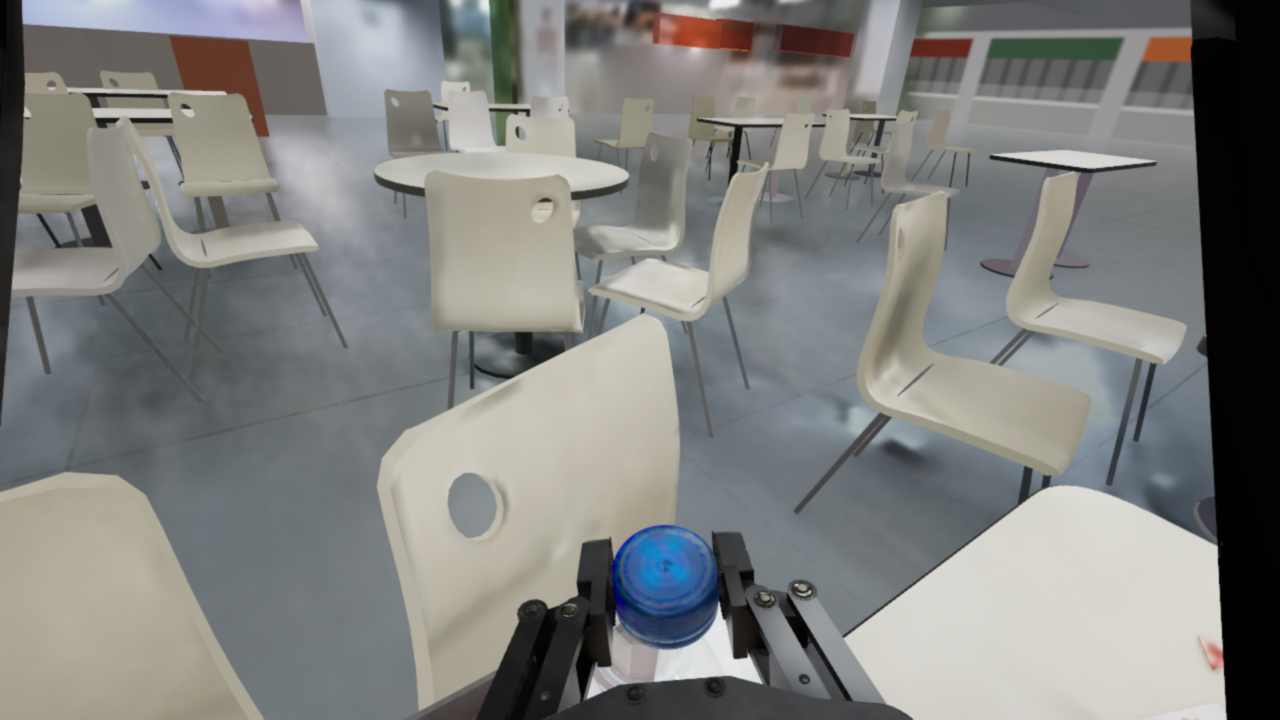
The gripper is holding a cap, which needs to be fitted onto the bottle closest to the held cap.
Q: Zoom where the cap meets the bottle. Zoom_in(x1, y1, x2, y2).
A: zoom_in(560, 490, 790, 720)
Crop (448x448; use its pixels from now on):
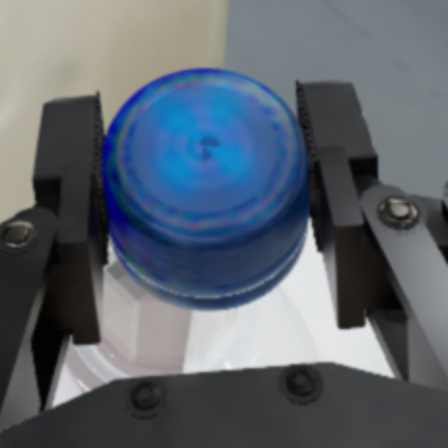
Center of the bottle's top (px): [166, 241]
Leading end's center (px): [207, 214]
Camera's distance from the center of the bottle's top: 19.7 cm
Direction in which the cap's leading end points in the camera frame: [0.06, 0.83, 0.56]
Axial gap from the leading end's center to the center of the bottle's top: 11 mm
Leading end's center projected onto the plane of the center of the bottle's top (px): [202, 259]
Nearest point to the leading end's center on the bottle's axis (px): [170, 196]
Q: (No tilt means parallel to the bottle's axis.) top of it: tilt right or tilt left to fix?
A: right
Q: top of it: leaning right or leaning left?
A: left
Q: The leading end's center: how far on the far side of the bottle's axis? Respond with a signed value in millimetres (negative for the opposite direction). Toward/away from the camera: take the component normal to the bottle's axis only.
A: -3
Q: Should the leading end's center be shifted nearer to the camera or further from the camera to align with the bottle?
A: Further
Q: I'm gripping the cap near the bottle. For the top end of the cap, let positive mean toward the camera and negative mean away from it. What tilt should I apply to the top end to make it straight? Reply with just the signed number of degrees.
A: -7.1
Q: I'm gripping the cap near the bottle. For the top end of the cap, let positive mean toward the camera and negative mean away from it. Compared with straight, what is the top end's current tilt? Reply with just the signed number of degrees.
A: 7.1
